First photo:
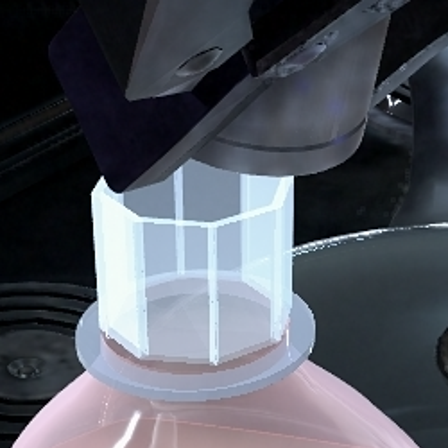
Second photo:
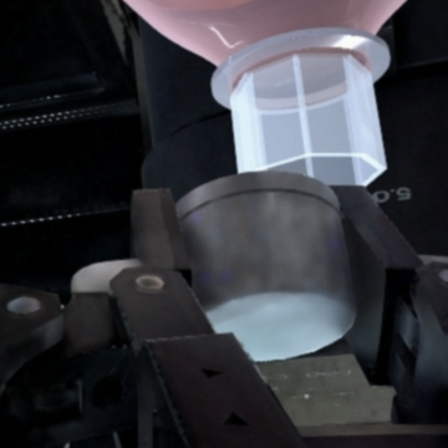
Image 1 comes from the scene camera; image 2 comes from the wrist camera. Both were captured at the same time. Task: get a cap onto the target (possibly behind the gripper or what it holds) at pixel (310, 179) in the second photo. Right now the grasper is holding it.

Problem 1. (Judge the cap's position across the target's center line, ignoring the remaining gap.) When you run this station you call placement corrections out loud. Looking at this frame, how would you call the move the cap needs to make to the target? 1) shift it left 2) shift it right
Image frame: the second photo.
2

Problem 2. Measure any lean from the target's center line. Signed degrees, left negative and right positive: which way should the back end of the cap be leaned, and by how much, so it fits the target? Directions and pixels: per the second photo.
-2°

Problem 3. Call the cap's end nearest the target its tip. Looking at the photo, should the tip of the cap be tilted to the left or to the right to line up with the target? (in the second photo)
To the right.

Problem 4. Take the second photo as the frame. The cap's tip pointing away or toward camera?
away
